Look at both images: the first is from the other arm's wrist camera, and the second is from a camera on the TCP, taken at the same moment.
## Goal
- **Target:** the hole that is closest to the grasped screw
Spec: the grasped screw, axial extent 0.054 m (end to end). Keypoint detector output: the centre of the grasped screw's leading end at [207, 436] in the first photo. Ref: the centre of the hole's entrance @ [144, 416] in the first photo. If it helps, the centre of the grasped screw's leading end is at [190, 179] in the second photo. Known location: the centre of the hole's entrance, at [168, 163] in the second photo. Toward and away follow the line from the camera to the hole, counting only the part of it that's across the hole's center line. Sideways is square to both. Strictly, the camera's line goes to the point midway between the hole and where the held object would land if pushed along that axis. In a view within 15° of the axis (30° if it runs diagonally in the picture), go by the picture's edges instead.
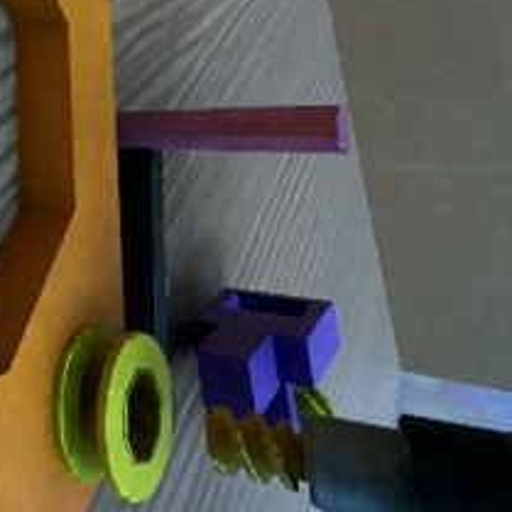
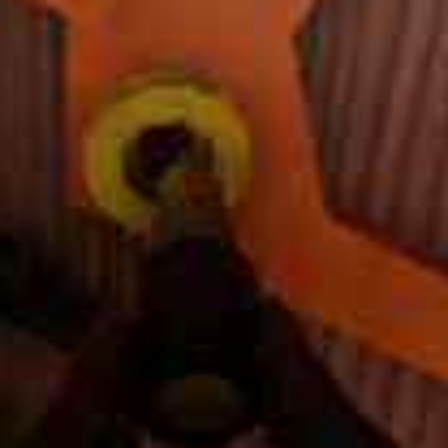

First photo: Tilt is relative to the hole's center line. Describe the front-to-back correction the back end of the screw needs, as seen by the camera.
Leaning toward the camera
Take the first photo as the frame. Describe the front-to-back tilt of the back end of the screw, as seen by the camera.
Leaning away from the camera
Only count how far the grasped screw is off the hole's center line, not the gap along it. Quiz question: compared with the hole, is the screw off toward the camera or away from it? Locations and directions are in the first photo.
Toward it
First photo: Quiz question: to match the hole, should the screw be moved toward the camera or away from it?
Away from it
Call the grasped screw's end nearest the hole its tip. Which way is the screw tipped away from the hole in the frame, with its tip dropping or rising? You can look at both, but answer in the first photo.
dropping
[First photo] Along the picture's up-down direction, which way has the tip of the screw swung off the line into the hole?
Downward
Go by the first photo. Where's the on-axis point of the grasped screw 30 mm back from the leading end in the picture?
[428, 485]
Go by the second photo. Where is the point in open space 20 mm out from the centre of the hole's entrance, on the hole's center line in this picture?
[178, 211]
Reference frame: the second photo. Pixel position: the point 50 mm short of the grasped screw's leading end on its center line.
[197, 386]
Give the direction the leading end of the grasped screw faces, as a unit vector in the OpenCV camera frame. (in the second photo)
[-0.02, -0.58, 0.82]
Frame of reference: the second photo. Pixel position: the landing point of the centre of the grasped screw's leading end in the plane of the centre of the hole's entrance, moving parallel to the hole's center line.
[184, 151]
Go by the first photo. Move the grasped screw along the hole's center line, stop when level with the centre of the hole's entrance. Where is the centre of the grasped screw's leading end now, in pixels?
[136, 414]
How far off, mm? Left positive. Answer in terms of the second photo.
-3.6 mm
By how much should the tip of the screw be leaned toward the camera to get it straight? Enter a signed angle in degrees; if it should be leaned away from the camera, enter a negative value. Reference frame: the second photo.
-10°
